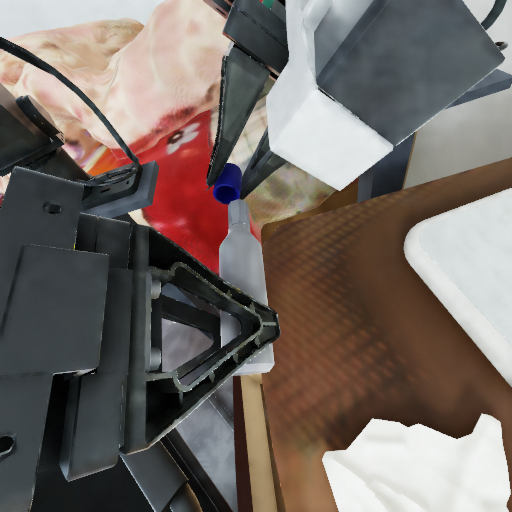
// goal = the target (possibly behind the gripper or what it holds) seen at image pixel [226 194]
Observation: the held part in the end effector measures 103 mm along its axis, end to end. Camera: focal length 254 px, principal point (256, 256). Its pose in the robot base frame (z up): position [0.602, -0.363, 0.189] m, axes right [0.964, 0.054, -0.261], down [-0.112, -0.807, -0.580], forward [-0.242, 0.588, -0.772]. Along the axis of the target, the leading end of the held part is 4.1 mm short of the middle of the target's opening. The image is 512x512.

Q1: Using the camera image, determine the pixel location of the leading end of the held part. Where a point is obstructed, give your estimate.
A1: (238, 206)

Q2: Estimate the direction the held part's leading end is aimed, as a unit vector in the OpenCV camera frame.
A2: [-0.08, -0.88, 0.47]

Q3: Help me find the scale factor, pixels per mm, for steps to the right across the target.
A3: 1.5

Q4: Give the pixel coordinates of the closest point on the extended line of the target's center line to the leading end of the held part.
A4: (225, 199)

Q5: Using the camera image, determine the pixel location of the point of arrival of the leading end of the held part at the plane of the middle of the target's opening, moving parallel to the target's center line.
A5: (238, 201)

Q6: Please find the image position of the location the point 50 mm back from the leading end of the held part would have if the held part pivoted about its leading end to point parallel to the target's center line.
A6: (230, 269)

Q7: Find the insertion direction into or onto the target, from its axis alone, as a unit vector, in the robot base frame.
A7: [0.00, 1.00, 0.04]

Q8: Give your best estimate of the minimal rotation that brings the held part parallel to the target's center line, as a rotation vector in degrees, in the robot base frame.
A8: [-7, 0, -6]

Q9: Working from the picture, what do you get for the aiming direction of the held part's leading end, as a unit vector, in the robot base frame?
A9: [-0.10, 0.98, 0.17]

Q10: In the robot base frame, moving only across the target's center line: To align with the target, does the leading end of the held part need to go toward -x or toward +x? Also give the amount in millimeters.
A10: -x, 6 mm

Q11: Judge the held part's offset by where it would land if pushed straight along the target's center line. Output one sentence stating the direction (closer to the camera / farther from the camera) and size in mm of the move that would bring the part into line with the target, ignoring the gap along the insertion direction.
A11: Move it 5 mm closer to the camera.

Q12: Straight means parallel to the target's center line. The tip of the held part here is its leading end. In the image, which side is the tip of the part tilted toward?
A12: Left

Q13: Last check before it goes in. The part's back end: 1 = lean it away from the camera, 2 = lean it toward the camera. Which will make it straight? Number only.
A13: 2

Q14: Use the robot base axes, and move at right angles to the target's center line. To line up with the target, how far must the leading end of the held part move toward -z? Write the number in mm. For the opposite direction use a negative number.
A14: -8

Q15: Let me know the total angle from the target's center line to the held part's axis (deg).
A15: 9°
